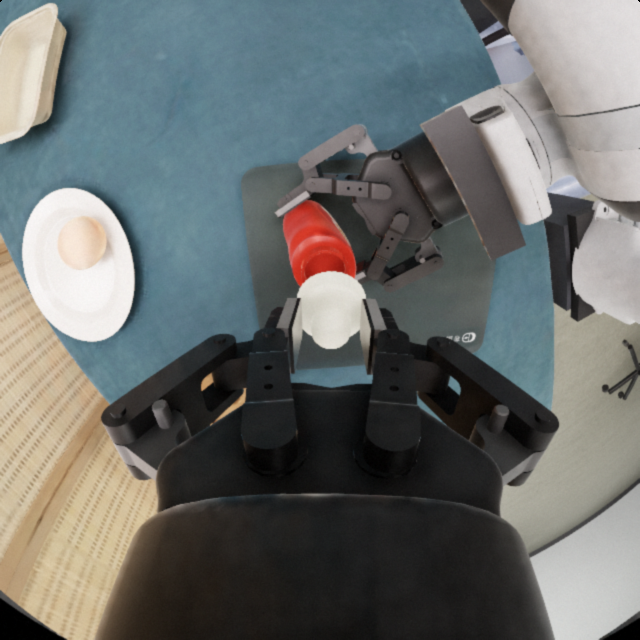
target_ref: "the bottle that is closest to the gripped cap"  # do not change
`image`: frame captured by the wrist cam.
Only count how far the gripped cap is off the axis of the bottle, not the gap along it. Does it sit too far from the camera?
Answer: Yes.

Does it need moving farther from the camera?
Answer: No.
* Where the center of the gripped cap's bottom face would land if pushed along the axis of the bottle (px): (328, 287)
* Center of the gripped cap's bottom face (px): (331, 300)

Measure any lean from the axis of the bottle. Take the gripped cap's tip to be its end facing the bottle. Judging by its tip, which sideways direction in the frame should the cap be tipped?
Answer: Left
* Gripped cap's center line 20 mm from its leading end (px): (331, 323)
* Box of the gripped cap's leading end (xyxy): [297, 270, 365, 327]
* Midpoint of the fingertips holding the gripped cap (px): (331, 320)
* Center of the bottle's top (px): (325, 273)

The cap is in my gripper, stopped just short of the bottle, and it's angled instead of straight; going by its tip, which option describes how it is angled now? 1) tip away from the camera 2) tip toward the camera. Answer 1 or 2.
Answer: 2
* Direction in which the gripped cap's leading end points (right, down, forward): [0.04, -0.63, 0.78]
